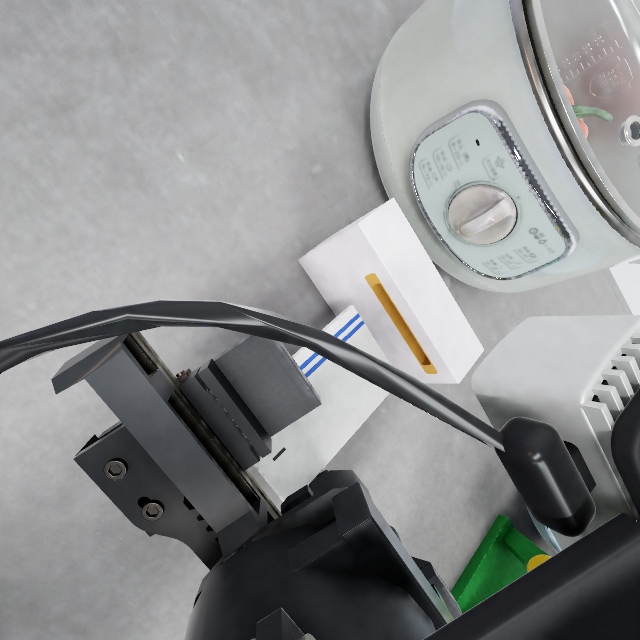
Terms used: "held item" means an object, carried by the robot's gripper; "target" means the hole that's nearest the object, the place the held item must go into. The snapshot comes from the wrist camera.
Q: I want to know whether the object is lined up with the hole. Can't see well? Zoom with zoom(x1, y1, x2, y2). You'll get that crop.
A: zoom(220, 210, 480, 470)
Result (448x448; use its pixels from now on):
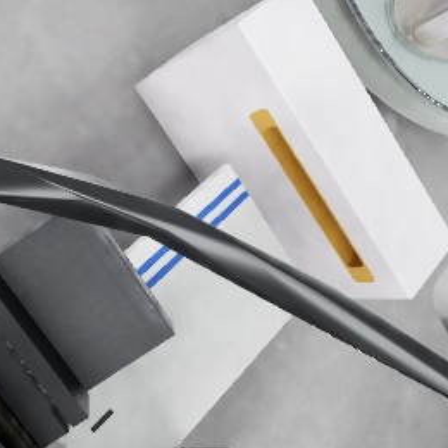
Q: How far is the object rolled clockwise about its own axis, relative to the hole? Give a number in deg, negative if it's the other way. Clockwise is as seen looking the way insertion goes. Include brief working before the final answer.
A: Across its leading end, its midline runs from (227, 164) to (308, 291)
Matched to the hole, that would run from (226, 165) to (309, 291)
So it's rolled about 2° clockwise
Final answer: 2
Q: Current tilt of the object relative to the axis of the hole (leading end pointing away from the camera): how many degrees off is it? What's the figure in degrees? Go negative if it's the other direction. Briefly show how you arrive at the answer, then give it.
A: Leading end at (269, 229)
50 mm back along its center line: (171, 328)
If it were straight, that would be at (172, 327)
The difference has a component of 1.0 px further from the camera
At about 1.17 px/mm, that's 1.0 / 1.17 = 0.9 mm
Its tail end leans asin(0.9 / 50) = 1° that way, so its leading end points nearer to the camera
Final answer: -1
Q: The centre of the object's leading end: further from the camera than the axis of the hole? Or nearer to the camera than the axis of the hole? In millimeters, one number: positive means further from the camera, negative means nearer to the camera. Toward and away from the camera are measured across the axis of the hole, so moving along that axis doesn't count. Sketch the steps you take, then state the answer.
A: Leading end at (269, 229), hole at (313, 199)
Gap along the axis ≈ 17.8 mm
Pushed straight in, it lands at (298, 199)
Its miss has a component of 10.1 px further from the camera
Scale that way ≈ 1.71 px/mm
Offset = 10.1 / 1.71 = 5.9 mm
Final answer: 5.9
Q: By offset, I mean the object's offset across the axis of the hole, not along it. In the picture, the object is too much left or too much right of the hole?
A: Too much left
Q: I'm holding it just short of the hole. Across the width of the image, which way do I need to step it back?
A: To the right.
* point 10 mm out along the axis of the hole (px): (296, 216)
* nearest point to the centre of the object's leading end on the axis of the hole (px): (283, 230)
